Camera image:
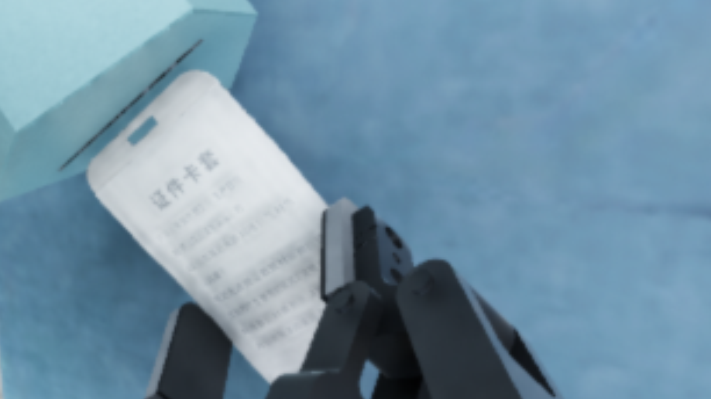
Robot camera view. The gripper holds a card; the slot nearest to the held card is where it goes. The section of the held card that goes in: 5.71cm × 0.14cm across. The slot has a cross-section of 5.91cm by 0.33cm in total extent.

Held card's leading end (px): [131, 120]
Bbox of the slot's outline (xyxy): [65, 45, 194, 165]
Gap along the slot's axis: 3.8 mm
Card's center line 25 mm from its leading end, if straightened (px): [181, 189]
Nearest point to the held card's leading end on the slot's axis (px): [131, 120]
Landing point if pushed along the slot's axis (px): [124, 110]
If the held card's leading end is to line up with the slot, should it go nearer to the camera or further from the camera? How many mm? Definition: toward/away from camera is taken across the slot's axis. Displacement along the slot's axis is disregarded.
Can't tell exactly from this view: probably between 9.0 mm nearer and 4.0 mm further. I'd look again from closer, or from another side.
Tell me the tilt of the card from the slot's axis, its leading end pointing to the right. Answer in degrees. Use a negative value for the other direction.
-7
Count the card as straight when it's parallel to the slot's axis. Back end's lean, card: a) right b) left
a
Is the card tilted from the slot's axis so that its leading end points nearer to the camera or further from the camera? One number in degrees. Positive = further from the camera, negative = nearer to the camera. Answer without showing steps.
-8
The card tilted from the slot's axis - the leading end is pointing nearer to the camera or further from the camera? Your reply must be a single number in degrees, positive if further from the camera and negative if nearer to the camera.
-8
